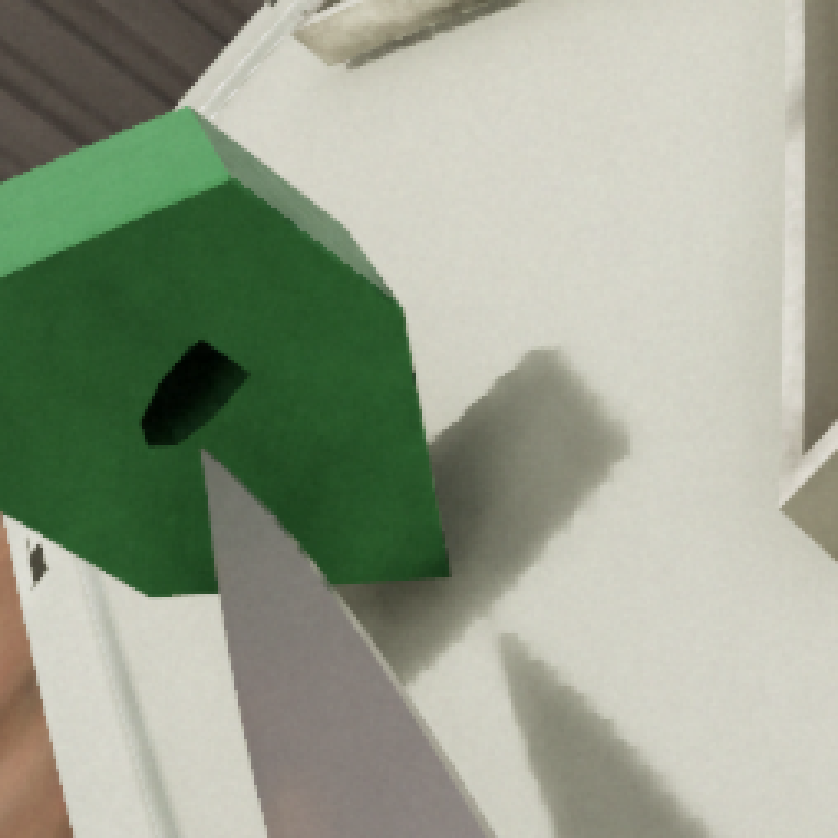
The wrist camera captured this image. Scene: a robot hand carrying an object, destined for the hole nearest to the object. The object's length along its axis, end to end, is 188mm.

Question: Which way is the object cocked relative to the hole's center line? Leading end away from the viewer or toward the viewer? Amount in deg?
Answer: 0 deg
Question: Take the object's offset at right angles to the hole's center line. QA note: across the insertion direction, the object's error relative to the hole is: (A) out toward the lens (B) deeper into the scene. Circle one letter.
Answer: B
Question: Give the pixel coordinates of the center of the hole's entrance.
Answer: x=185, y=401
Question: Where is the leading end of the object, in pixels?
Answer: x=205, y=451
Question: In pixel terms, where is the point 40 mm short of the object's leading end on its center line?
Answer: x=318, y=741
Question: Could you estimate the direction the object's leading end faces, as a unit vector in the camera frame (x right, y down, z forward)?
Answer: [-0.34, -0.59, 0.73]
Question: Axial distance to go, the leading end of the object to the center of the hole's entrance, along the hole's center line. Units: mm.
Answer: 4.0 mm
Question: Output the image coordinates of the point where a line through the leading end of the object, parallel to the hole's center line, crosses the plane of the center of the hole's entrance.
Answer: x=197, y=430
